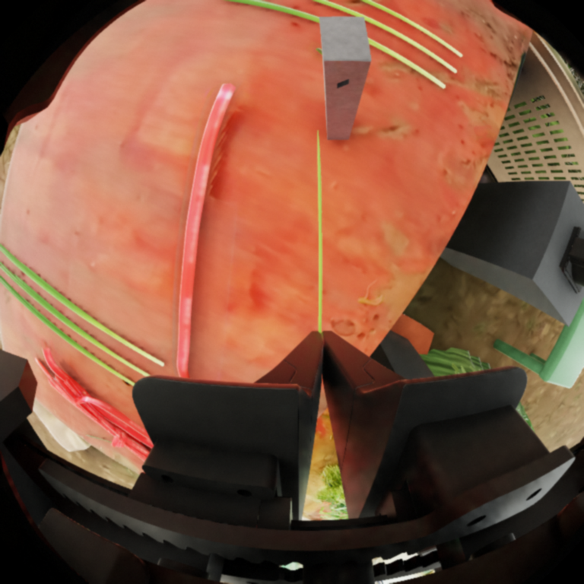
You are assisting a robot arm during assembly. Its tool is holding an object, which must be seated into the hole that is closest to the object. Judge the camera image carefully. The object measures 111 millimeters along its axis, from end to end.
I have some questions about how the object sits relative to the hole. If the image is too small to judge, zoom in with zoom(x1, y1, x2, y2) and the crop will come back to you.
zoom(240, 60, 390, 210)
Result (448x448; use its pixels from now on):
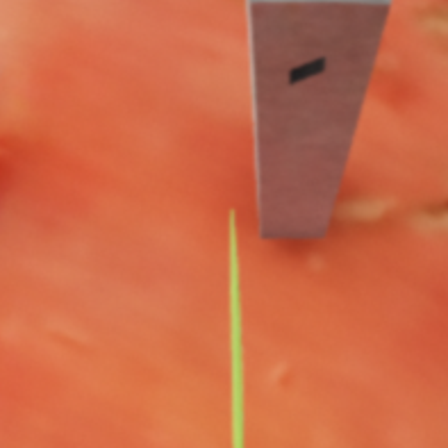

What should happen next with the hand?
Tilt the object's back end 8° farther from the camera, pivoting on its leading end. Move the object 11.5 mm right and 1.9 mm farther from the camera. Then slide it straight in.

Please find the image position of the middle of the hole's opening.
(307, 70)

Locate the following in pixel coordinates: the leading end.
(232, 209)

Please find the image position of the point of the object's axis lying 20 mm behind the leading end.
(236, 346)

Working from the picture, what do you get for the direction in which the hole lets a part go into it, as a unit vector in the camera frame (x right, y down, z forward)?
[-0.04, -0.95, -0.31]

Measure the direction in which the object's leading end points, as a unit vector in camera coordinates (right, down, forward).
[-0.01, -0.98, -0.18]

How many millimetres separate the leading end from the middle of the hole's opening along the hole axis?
22.5 mm

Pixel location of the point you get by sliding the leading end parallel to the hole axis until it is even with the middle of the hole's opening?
(223, 67)

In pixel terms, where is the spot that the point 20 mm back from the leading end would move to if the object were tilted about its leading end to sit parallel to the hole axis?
(238, 350)

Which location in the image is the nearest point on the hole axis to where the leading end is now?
(318, 211)
